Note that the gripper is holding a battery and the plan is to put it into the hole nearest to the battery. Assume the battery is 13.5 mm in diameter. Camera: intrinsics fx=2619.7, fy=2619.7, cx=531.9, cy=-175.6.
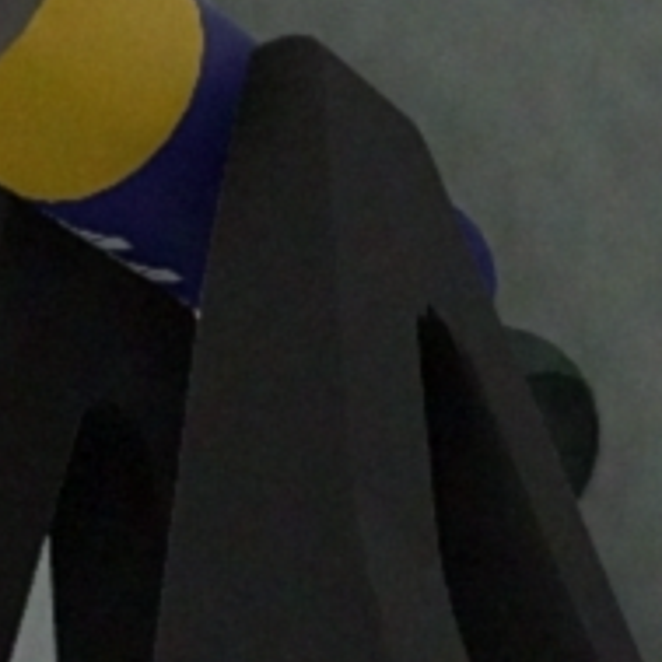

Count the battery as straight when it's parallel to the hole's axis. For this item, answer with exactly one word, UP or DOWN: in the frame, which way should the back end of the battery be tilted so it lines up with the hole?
DOWN
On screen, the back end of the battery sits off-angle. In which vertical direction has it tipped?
Up
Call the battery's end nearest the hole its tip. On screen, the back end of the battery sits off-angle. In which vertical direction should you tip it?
Down
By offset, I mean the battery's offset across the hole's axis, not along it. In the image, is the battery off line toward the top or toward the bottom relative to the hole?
Toward the top
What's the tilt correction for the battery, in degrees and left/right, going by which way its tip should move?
13° left
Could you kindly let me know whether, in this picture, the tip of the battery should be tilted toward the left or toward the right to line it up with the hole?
The tip should be tilted toward the left.
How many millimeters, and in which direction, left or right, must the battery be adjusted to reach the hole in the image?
1.7 mm, right
